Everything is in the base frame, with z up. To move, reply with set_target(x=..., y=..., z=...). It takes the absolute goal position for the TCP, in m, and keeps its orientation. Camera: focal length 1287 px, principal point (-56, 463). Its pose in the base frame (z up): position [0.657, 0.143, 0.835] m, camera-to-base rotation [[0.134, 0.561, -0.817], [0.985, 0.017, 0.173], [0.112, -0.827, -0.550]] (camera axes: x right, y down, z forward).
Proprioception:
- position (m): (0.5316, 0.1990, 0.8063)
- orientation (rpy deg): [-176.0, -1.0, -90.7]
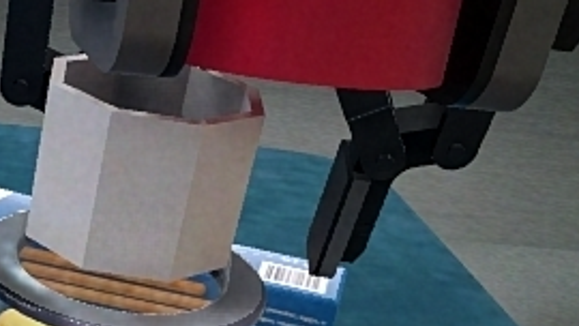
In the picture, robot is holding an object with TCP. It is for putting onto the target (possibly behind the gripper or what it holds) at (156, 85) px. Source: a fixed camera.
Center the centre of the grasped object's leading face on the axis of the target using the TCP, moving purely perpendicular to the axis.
set_target(x=0.5246, y=0.1878, z=0.8063)
